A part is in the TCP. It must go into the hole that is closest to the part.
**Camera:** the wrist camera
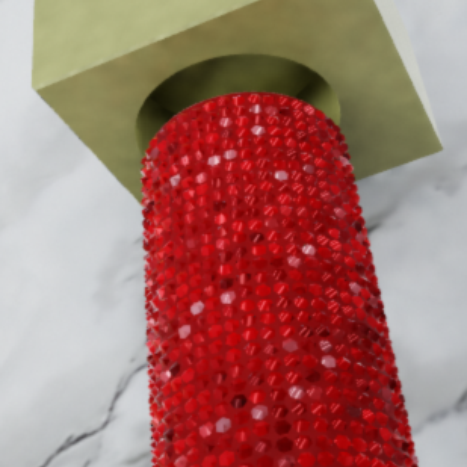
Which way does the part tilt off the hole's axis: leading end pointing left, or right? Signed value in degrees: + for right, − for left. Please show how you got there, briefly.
Leading end at x=243, y=156
50 mm back along its center line: x=274, y=394
If it were straight, that would be at x=278, y=395
The difference has a component of 3.3 px left
At about 6.27 px/mm, that's 3.3 / 6.27 = 0.5 mm
Its back end leans asin(0.5 / 50) = 1° that way, so its leading end points right
Final answer: 1
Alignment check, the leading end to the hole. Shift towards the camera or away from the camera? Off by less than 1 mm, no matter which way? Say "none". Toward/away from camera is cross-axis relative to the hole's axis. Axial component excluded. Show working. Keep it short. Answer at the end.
Leading end at x=243, y=156, hole at x=238, y=127
Gap along the axis ≈ 9.3 mm
Pushed straight in, it lands at x=238, y=120
Its miss has a component of 7.4 px towards the camera
Scale that way ≈ 3.34 px/mm
Offset = 7.4 / 3.34 = 2.2 mm
Final answer: away
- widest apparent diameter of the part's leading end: 197 px
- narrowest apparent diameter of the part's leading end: 128 px
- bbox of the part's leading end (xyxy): [144, 87, 340, 216]
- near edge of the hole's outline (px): x=228, y=54
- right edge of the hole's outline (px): x=340, y=113
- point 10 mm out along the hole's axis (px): x=244, y=166
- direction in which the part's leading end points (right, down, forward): [-0.11, -0.76, 0.64]
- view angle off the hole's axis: 49°
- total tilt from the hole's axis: 1°
